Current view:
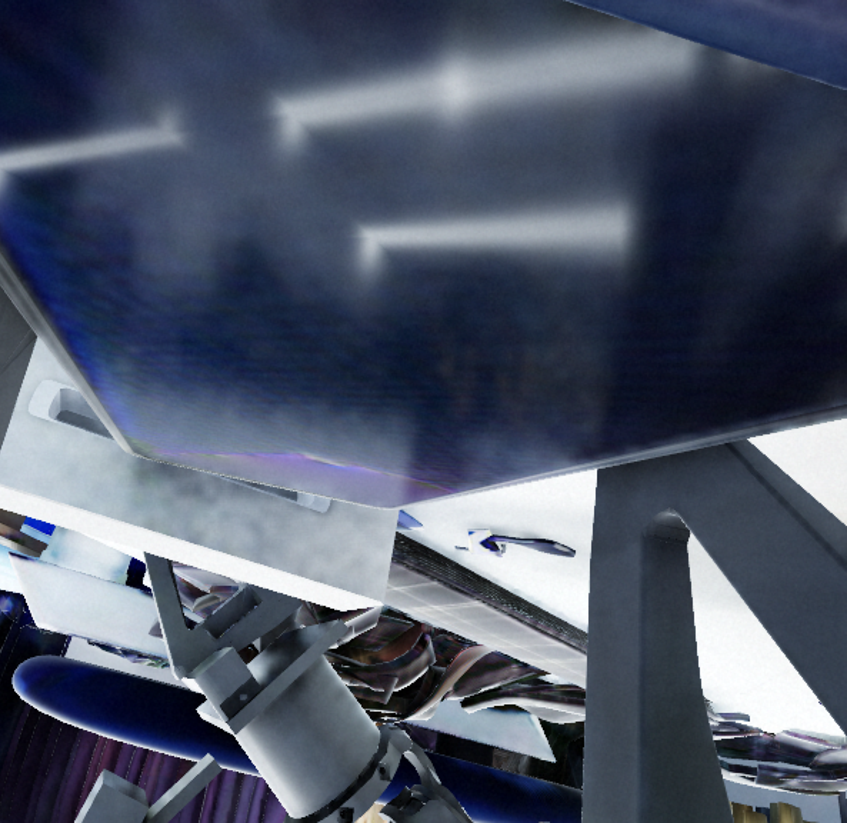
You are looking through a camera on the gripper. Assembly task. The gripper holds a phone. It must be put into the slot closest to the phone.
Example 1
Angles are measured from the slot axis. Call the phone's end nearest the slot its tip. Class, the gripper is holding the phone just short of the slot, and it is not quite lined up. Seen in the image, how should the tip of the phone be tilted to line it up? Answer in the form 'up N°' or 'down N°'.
down 9°
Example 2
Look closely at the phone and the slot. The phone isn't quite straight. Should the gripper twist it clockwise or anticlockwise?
clockwise
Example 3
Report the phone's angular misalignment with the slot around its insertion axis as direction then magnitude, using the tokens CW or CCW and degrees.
CCW 5
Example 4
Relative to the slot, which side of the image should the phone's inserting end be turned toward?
Left
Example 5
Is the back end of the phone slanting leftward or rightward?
It slants leftward.
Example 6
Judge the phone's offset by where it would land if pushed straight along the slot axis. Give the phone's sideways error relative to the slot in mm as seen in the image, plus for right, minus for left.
+20 mm
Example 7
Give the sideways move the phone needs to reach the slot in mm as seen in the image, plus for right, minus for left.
-20 mm
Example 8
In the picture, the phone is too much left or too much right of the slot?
Too much right
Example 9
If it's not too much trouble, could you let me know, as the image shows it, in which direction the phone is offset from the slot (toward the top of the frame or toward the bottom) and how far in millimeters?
Toward the bottom of the frame, 6 mm
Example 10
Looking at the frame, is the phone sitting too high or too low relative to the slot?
Too low
